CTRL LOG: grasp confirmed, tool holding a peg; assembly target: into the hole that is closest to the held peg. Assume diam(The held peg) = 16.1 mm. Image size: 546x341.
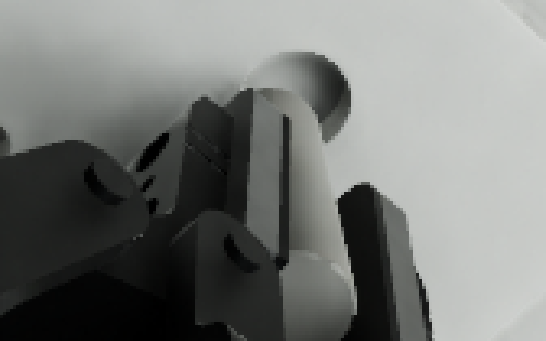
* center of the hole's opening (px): x=295, y=103
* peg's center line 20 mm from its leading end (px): x=276, y=196
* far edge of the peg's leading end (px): x=277, y=180
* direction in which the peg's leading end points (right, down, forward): [-0.03, -0.42, 0.91]
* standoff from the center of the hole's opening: 3.2 mm
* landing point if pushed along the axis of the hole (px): x=266, y=125
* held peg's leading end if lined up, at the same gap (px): x=297, y=111
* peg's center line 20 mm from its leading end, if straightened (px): x=278, y=195
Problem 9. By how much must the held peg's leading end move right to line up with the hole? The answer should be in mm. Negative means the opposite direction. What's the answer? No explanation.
5.1
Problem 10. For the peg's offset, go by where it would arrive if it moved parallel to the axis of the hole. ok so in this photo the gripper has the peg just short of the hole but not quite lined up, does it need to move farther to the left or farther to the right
farther to the right
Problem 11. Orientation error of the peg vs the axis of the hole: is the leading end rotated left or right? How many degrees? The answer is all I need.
1 degree right
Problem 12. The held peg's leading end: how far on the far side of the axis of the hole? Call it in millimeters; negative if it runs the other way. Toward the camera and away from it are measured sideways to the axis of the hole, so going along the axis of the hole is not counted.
2.8
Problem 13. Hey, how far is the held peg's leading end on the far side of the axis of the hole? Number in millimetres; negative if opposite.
2.8
